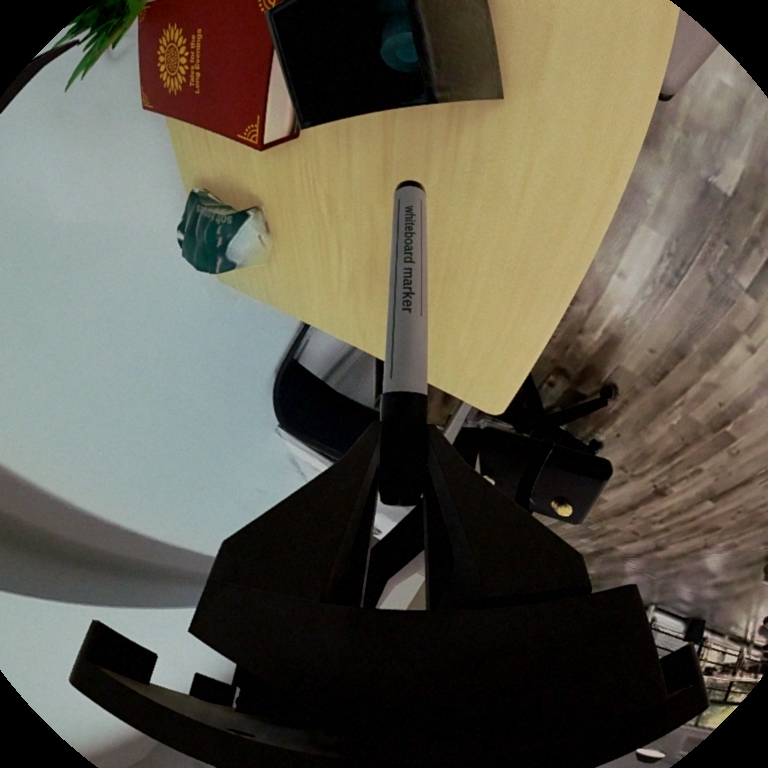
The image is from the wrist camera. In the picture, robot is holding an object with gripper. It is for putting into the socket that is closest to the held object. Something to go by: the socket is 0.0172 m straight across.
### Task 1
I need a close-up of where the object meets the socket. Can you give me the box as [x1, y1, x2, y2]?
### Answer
[270, 0, 680, 410]
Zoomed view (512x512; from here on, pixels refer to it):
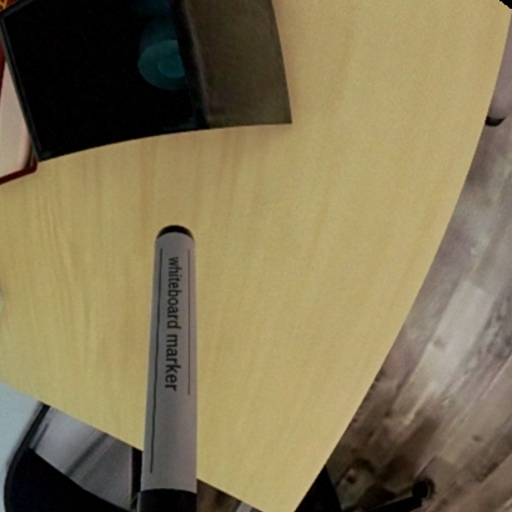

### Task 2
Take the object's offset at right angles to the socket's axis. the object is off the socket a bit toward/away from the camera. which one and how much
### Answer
away, 3.7 mm

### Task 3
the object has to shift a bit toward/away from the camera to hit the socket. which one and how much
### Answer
toward, 3.7 mm

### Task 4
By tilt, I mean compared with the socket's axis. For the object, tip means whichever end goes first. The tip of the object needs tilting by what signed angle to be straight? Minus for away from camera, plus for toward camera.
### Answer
+14°

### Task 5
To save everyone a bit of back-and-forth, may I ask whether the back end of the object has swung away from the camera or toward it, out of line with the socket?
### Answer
Toward
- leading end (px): (175, 236)
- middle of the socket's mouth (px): (174, 66)
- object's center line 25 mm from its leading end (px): (174, 281)
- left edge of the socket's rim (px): (157, 66)
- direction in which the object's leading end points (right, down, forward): [0.05, -0.97, 0.23]
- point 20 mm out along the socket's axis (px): (174, 85)
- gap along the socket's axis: 121.7 mm
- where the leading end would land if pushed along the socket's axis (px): (174, 71)
